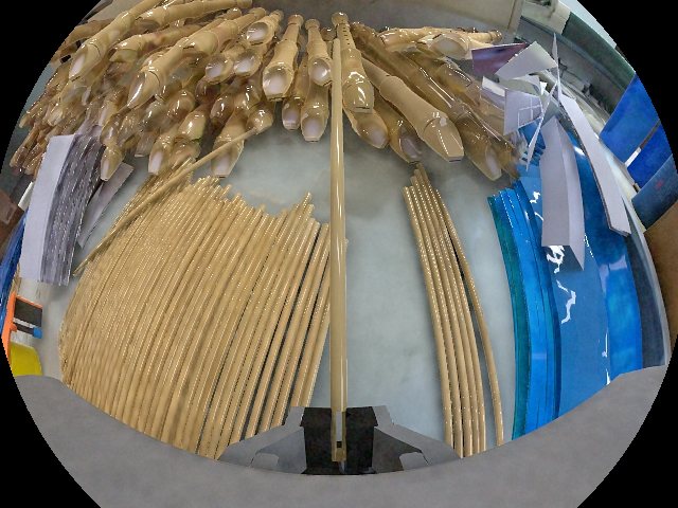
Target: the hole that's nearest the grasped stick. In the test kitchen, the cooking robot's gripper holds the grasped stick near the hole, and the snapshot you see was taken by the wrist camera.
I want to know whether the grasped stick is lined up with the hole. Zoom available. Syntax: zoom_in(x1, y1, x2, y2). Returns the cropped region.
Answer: zoom_in(290, 380, 400, 490)
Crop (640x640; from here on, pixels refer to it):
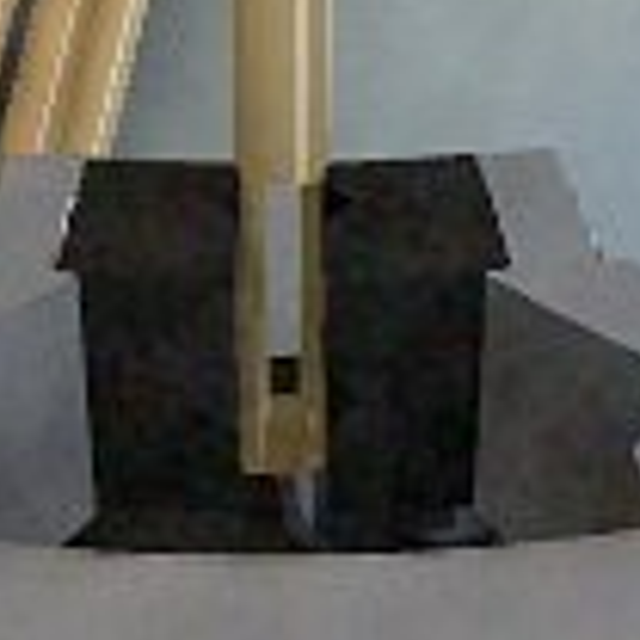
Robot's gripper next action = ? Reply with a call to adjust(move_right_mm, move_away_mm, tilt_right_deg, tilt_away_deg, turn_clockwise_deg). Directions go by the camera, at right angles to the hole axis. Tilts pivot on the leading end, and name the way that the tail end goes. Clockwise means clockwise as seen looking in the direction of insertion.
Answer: adjust(6.6, -0.1, 1, -21, 0)
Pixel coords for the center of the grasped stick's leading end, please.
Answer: (284, 462)
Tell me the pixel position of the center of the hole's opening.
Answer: (387, 484)
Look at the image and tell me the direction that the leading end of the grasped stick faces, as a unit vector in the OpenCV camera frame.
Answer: [0.01, 0.95, -0.32]
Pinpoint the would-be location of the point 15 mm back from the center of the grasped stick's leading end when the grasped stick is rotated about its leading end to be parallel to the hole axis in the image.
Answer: (283, 316)
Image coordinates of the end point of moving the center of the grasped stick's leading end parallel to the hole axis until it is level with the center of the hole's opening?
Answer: (285, 482)
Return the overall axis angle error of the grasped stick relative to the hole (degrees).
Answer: 21 degrees
